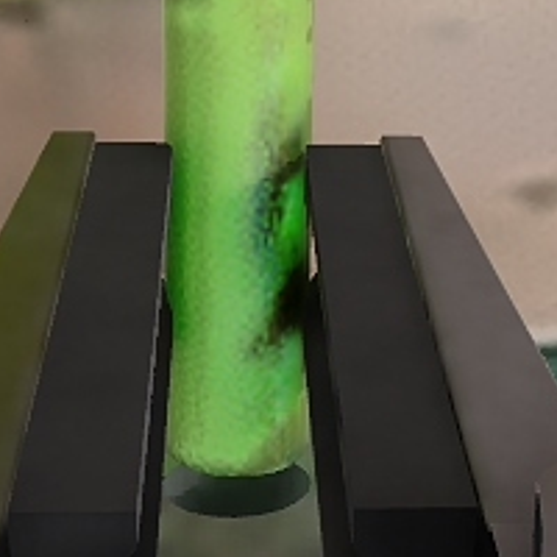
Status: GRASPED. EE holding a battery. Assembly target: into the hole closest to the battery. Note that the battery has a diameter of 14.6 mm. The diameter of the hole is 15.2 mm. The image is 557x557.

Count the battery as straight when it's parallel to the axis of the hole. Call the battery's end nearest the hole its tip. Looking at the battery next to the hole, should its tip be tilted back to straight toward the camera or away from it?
Its tip should be tilted back away from the camera.

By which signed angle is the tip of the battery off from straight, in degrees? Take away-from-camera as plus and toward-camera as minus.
-2.8°

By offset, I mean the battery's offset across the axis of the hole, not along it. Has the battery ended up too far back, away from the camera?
Yes

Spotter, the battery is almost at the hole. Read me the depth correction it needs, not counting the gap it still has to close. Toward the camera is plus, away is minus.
+4.1 mm
